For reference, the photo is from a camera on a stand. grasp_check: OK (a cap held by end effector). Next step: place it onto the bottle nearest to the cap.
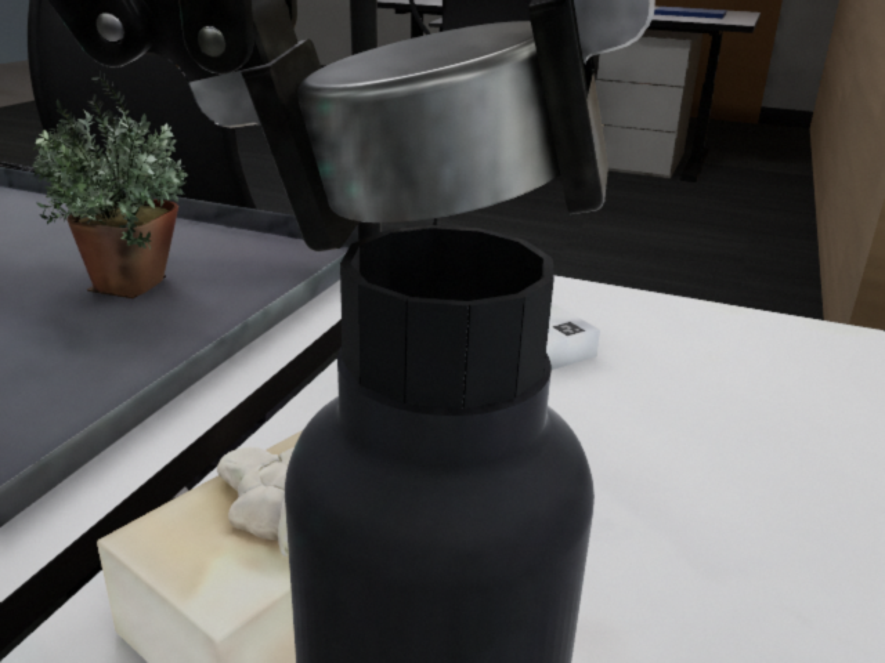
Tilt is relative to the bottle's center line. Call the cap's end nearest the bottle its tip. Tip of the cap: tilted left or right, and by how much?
Right by 13.6°
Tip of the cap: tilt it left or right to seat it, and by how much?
Left by 13.6°
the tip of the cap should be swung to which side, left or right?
left
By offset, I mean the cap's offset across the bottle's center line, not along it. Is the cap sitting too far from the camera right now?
Yes
